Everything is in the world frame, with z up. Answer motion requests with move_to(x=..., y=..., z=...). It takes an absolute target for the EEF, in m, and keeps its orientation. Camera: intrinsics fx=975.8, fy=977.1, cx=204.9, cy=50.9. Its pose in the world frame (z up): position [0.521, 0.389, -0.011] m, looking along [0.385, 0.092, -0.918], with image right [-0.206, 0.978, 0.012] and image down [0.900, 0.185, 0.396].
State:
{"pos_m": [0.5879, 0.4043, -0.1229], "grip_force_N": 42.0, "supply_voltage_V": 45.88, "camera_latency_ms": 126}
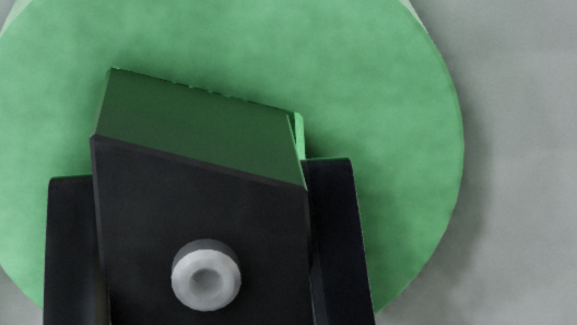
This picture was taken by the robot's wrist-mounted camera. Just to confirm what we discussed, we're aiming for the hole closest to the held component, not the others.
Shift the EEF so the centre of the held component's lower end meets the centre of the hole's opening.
move_to(x=0.5902, y=0.4060, z=-0.1255)
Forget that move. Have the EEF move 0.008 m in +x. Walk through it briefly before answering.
Now at [0.5879, 0.4043, -0.1229]
Move by [0.0080, 0.0000, 0.0000]
x: 0.5879 + 0.0080 = 0.5959
y: 0.4043 + 0.0000 = 0.4043
z: -0.1229 + 0.0000 = -0.1229
=> move_to(x=0.5959, y=0.4043, z=-0.1229)
